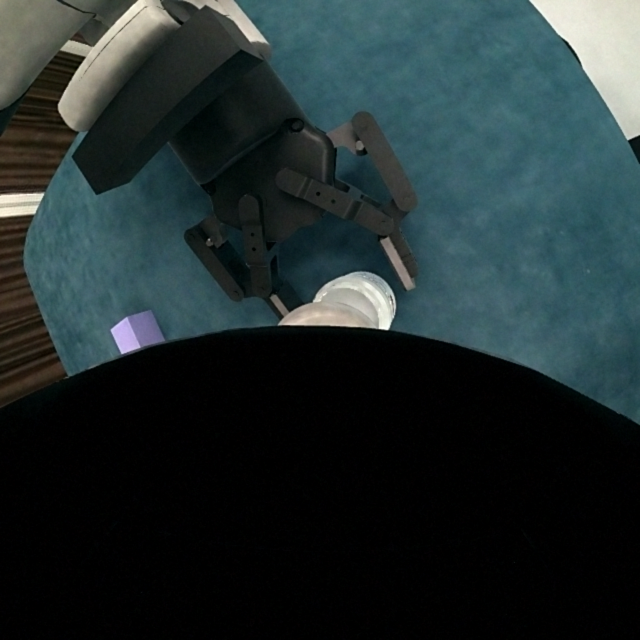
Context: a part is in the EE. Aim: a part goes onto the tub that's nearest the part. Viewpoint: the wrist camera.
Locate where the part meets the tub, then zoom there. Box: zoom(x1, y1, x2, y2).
zoom(230, 250, 440, 460)
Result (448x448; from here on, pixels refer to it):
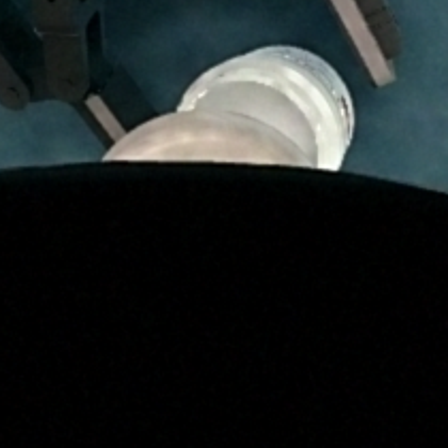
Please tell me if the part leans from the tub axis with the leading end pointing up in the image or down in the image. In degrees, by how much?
up, 3 degrees
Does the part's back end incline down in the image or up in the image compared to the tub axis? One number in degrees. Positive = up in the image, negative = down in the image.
-3
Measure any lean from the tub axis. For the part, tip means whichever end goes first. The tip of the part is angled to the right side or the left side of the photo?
It is angled to the left side.
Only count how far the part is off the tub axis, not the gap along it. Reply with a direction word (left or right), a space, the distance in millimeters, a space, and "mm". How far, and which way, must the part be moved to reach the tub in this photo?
left 2 mm
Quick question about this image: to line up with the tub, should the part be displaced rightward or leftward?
It should be displaced leftward.
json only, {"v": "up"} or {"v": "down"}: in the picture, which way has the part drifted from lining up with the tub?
{"v": "down"}
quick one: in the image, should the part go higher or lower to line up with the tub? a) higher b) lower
a
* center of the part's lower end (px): (205, 228)
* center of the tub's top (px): (244, 153)
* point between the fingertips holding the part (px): (205, 246)
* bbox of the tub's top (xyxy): [169, 73, 324, 229]
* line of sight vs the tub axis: 22 degrees
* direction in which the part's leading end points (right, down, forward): [0.02, -0.32, 0.95]
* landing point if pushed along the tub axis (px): (251, 177)
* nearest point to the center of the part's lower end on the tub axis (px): (196, 200)
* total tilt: 19 degrees
